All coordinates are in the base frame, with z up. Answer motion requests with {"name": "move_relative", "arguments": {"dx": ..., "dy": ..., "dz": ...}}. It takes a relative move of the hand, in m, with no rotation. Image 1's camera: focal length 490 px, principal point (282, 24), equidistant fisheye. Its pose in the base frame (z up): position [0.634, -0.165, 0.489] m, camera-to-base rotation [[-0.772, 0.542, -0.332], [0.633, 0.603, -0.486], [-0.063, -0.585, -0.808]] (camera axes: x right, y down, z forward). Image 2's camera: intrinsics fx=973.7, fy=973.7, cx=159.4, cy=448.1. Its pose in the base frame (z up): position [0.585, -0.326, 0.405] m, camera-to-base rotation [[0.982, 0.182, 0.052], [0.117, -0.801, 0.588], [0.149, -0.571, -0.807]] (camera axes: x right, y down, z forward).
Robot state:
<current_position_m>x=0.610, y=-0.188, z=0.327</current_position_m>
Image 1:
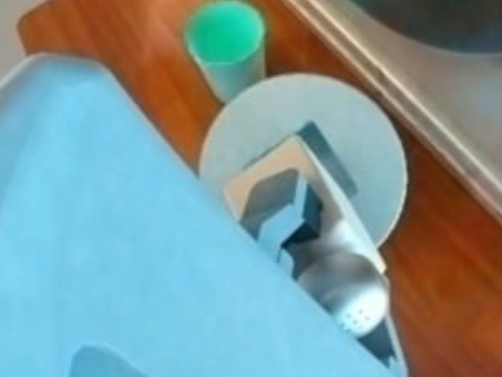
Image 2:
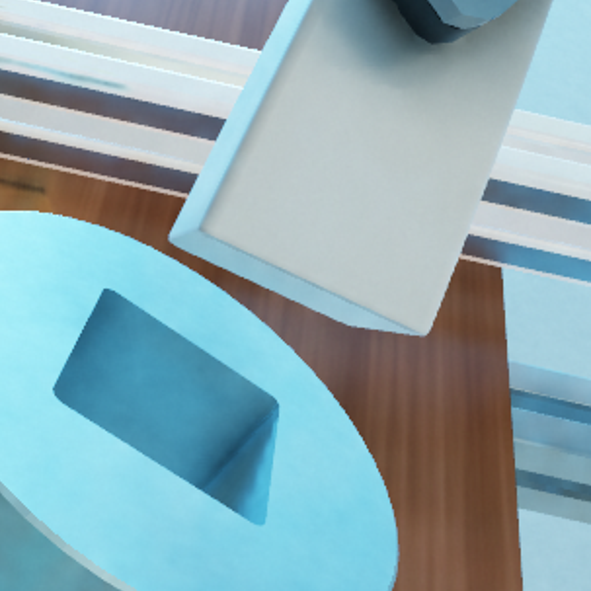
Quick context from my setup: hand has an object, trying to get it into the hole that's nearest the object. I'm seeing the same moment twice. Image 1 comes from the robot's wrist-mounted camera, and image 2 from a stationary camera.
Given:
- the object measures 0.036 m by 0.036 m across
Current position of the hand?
x=0.610, y=-0.188, z=0.327
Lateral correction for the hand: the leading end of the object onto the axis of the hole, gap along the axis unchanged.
{"name": "move_relative", "arguments": {"dx": -0.002, "dy": 0.001, "dz": 0.001}}
